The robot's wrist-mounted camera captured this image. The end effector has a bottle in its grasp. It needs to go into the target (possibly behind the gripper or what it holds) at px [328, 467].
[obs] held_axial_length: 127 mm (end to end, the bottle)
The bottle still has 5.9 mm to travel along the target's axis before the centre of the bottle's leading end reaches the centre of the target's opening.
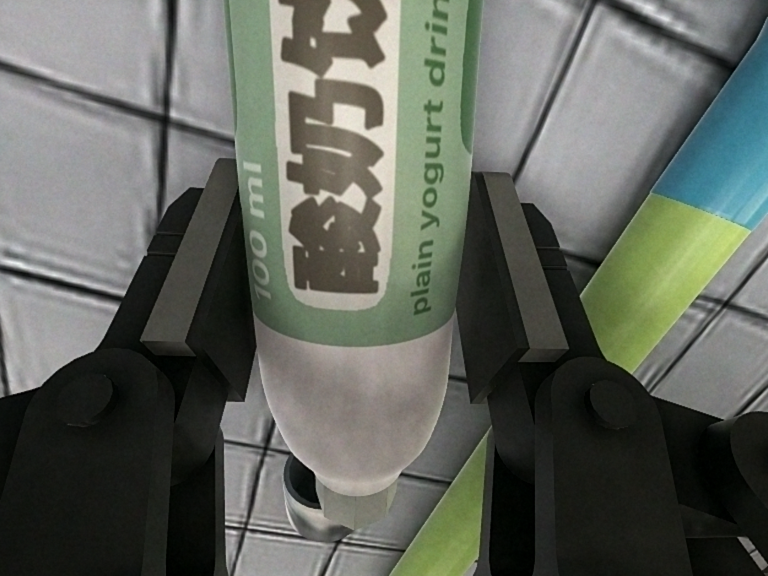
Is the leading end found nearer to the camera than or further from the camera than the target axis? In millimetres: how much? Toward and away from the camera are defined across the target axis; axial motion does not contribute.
11.8 mm nearer
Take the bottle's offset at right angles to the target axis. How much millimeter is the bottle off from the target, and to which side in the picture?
7.3 mm to the right
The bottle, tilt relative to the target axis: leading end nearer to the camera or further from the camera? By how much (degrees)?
4 deg nearer
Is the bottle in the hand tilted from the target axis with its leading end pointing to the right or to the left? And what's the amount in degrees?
1 deg left
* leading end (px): x=356, y=490
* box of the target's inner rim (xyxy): [289, 436, 365, 504]
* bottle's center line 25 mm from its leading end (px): x=357, y=411
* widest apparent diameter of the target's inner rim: 77 px
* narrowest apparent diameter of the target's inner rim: 66 px
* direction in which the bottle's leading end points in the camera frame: [-0.04, 0.92, 0.39]
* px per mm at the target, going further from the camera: 3.1
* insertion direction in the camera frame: [-0.03, 0.89, 0.45]
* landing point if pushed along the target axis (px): x=356, y=505
